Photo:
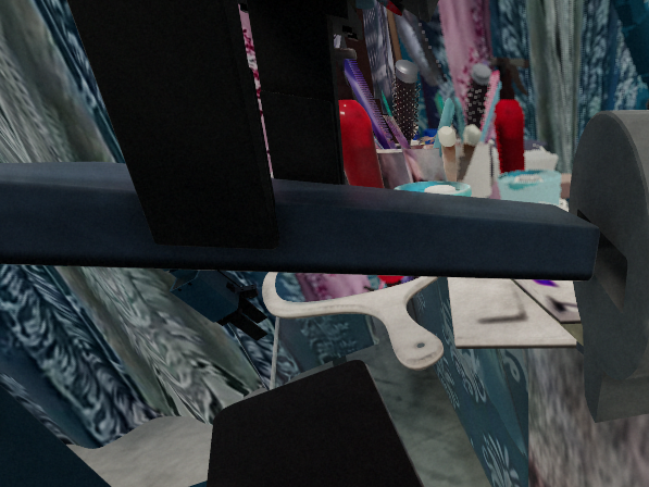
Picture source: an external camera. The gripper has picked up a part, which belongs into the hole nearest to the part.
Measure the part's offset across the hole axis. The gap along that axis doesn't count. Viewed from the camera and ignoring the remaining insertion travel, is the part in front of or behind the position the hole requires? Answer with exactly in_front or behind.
behind
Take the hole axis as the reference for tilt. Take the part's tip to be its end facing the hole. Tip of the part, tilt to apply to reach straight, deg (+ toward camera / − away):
6.1°
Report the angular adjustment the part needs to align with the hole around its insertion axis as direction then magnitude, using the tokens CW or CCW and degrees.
CW 6.8
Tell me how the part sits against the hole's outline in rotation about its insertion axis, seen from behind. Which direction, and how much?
Counterclockwise, 6.8 degrees
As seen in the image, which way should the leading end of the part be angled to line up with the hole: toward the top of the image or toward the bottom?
top
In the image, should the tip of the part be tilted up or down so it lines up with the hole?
up
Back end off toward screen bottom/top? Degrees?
Toward screen top, 7.6°
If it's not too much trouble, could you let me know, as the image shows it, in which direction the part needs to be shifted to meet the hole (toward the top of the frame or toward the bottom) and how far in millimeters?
Toward the bottom of the frame, 7.5 mm
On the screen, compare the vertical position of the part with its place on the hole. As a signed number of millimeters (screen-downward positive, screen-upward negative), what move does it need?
+7.5 mm
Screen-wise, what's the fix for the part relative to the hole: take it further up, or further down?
Take it further down on the screen.
